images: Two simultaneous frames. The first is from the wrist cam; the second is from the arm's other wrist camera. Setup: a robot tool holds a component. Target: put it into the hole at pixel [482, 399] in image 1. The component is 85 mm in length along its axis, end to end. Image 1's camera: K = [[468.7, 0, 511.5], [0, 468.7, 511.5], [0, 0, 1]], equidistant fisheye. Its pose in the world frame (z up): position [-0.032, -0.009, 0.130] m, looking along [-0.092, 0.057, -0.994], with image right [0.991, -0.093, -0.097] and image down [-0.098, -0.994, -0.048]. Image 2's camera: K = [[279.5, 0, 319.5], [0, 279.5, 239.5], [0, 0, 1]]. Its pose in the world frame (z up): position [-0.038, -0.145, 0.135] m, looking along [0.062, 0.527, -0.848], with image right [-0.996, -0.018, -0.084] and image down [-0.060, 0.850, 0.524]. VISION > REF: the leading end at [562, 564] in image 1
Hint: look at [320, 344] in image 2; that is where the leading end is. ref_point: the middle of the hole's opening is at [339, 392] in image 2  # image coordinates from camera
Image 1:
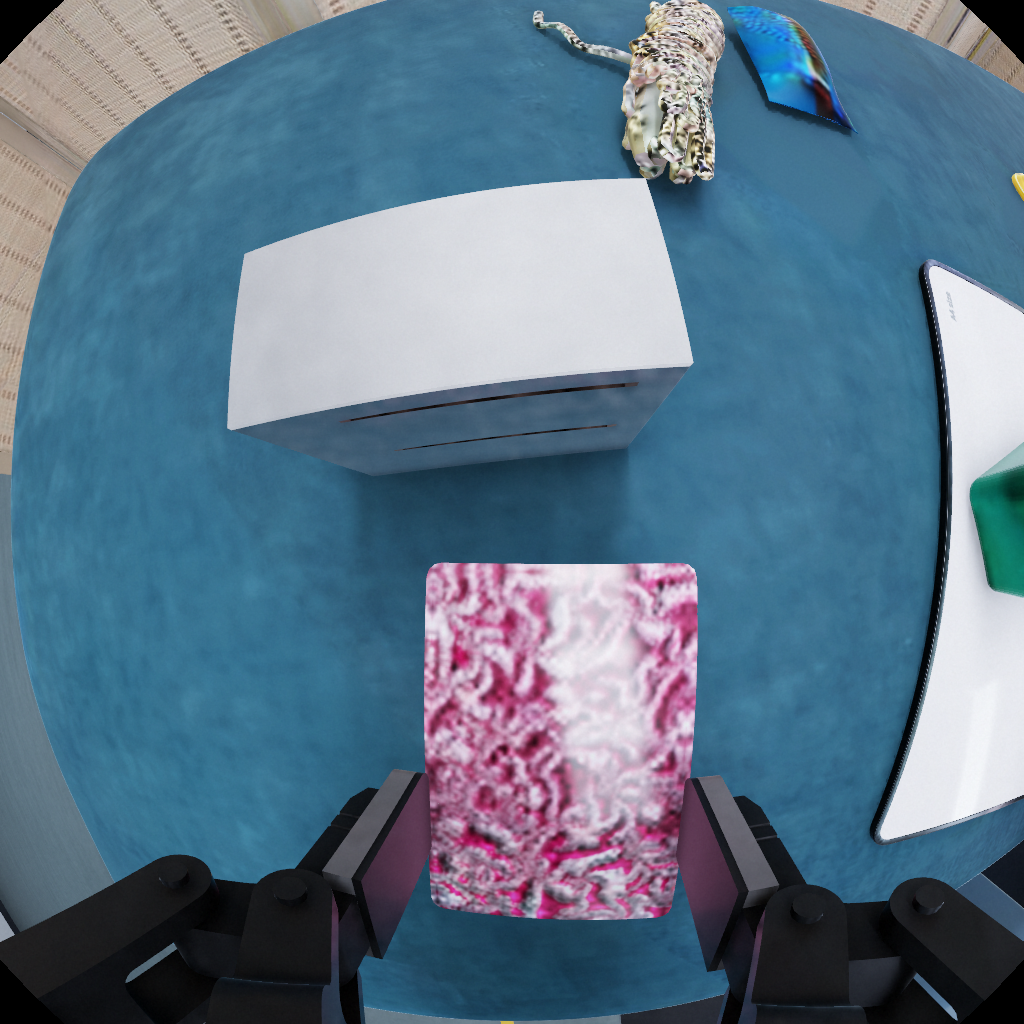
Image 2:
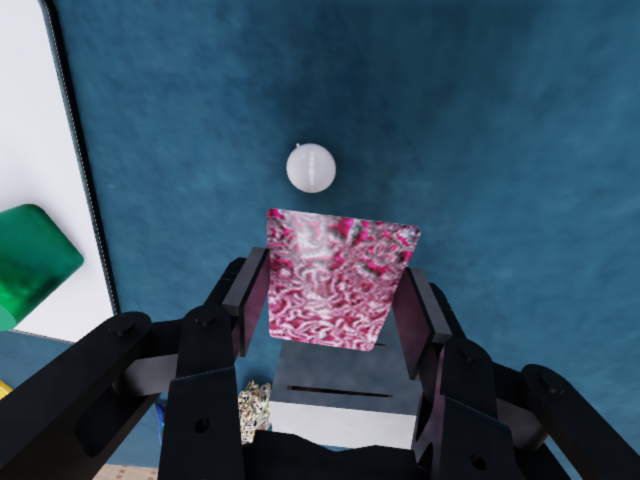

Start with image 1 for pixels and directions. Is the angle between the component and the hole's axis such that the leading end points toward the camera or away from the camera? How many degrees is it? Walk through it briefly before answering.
If it were straight, the component would be seen about 94° from end-on
It's seen about 86° from end-on
Its tail end leans 94 - 86 = 8° toward the camera, so its leading end points away from the camera
=> away, 8°
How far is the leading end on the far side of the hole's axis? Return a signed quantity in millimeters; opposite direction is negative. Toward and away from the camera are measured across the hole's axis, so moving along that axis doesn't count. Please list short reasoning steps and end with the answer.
Image 1: leading end at [562, 564], hole at [482, 399]
Image 2: leading end at [320, 344], hole at [339, 392]
Let g be the gap along the axis, d the offset away from image 1's camera, and s the offset to the right in image 1
s ≈ 12.9 mm
In image 1 it looks 33.8 mm out along the axis: 0.96 g + 0.3 d - 0.02 s = 33.8
In image 2 it looks 21.5 mm out along the axis: 0.5 g + 0.87 d - 0.01 s = 21.5
Solving: g = 33.8 mm, d = 5.5 mm
=> 5.5
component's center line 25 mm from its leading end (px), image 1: [560, 685]
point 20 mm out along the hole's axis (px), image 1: [490, 499]
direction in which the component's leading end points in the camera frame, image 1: [0.02, -0.98, 0.17]
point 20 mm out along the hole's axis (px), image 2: [341, 371]
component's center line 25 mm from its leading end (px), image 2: [325, 317]
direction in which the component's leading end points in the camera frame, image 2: [-0.10, 0.77, 0.63]
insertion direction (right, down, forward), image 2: [-0.02, 0.85, 0.53]
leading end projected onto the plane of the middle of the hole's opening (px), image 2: [319, 380]
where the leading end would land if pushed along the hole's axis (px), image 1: [545, 401]
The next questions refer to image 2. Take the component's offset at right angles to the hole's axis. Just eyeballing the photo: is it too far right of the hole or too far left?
It's too far left.
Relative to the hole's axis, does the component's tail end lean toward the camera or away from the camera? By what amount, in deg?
toward, 7°
